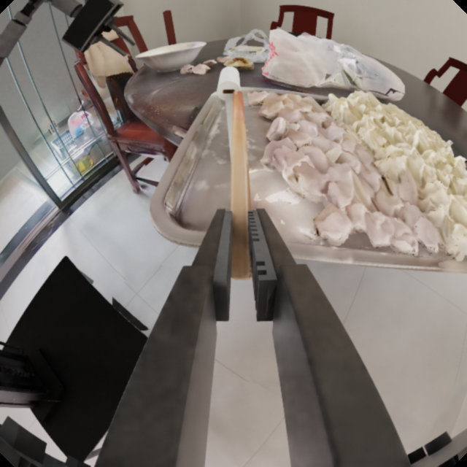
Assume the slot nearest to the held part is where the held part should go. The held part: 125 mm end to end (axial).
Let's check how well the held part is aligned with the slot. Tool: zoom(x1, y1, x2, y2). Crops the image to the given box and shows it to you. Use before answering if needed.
zoom(180, 60, 280, 160)
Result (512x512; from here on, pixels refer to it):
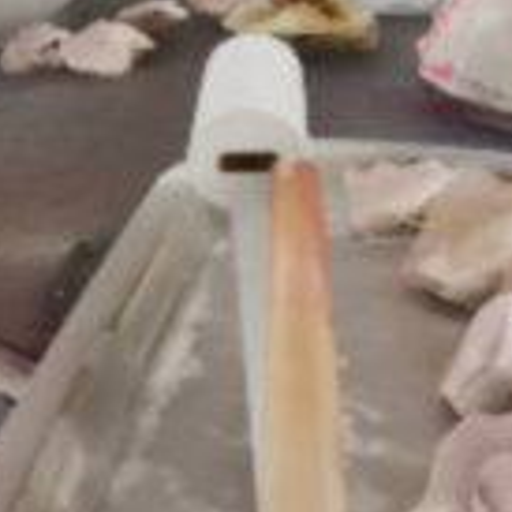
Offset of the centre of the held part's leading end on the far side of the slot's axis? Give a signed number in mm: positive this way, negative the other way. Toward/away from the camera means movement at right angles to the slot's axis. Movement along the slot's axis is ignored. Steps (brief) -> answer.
Leading end at [294, 165], slot at [248, 162]
Gap along the axis ≈ 1.8 mm
Pushed straight in, it lands at [293, 160]
Its miss has a component of 1.6 px to the near side
Scale that way ≈ 6.43 px/mm
Offset = 1.6 / 6.43 = 0.2 mm
Answer: -0.2
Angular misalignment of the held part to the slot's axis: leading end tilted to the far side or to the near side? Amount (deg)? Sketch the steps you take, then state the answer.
If it were straight, the held part would be seen about 20° from end-on
It's seen about 31° from end-on
Its tail end leans 31 - 20 = 11° to the far side, so its leading end points to the near side
Answer: 11 degrees to the near side
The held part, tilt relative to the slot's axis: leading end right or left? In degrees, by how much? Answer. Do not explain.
0 degrees
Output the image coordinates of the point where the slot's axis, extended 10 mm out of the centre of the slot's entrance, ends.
[246, 186]
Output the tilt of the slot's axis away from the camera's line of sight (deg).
19
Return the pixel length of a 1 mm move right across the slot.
7.3
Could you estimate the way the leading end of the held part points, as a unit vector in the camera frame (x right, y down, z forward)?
[0.00, -0.93, 0.38]
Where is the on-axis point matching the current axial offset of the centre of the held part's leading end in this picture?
[247, 166]
